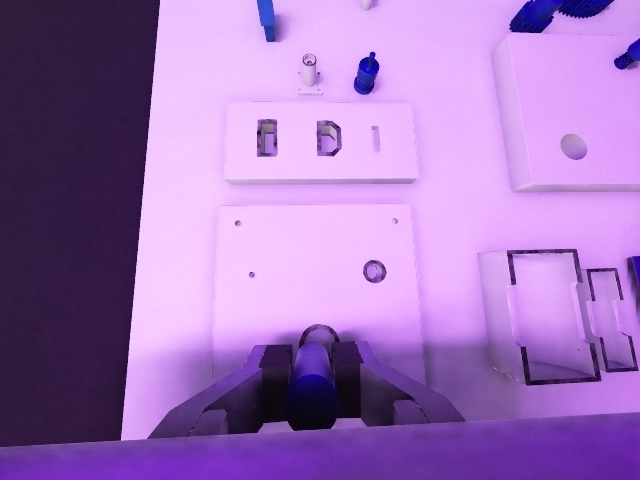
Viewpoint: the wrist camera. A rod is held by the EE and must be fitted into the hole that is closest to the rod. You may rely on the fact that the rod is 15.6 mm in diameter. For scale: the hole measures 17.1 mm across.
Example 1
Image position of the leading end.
(312, 357)

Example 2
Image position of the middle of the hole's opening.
(319, 345)

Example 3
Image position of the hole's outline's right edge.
(335, 344)

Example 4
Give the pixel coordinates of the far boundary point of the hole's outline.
(321, 363)

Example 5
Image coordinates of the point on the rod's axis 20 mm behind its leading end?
(312, 371)

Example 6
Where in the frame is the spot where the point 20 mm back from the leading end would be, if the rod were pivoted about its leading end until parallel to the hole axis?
(312, 377)

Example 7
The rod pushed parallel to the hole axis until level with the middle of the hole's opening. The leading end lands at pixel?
(312, 355)

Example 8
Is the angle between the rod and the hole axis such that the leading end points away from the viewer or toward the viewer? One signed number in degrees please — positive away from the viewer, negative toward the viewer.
7

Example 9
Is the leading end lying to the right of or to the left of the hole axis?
Left

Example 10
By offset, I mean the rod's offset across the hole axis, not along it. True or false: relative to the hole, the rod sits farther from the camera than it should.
True

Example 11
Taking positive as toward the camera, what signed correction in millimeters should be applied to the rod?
+4 mm
